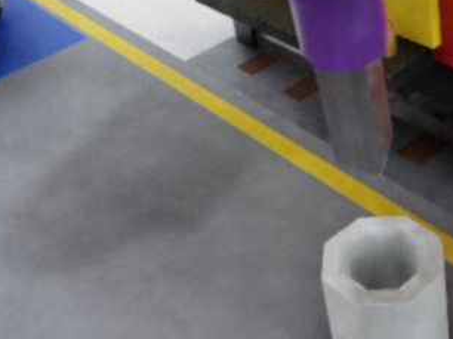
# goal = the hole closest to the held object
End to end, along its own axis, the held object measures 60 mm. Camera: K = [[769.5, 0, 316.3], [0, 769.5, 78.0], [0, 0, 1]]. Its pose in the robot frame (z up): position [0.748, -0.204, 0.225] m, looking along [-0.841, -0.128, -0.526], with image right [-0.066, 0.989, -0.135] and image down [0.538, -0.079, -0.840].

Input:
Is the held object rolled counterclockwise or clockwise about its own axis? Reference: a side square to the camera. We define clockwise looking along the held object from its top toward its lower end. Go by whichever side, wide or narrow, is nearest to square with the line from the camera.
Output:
Clockwise
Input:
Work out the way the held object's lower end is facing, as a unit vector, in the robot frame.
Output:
[-0.12, 0.03, -0.99]
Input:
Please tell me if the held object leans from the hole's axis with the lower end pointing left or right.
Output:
Right
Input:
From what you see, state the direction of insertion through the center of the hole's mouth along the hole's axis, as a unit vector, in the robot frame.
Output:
[0.00, 0.00, -1.00]
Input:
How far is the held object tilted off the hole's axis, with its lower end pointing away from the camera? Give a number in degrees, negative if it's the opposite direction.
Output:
7
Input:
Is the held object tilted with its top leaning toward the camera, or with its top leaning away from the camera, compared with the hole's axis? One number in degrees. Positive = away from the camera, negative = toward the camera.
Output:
-7
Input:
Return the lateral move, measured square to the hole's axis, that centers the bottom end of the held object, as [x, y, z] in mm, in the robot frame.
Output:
[-2.2, 0.3, 0.0]
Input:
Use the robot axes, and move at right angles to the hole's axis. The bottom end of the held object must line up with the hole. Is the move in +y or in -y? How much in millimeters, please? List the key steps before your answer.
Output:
Move right ≈ 0.5 mm, along [-0.09, 1.00, 0.00]
Move away from the camera ≈ 2.2 mm, along [-1.00, -0.09, 0.00]
y: 0.5 × 1.0 + 2.2 × -0.09 = 0.3 mm
Answer: +y, 0.3 mm
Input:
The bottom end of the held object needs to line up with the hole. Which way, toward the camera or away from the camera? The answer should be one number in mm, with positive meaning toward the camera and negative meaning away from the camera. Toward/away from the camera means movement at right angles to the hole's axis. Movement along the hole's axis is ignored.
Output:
-2.2
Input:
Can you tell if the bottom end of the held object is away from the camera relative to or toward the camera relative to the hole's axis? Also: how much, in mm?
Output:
Toward, 2.2 mm
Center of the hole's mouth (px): [382, 256]
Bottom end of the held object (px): [367, 162]
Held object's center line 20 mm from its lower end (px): [349, 68]
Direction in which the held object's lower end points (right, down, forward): [0.17, 0.77, 0.62]
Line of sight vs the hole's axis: 45°
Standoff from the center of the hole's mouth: 24.0 mm
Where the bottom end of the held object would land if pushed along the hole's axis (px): [380, 265]
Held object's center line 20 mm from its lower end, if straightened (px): [353, 58]
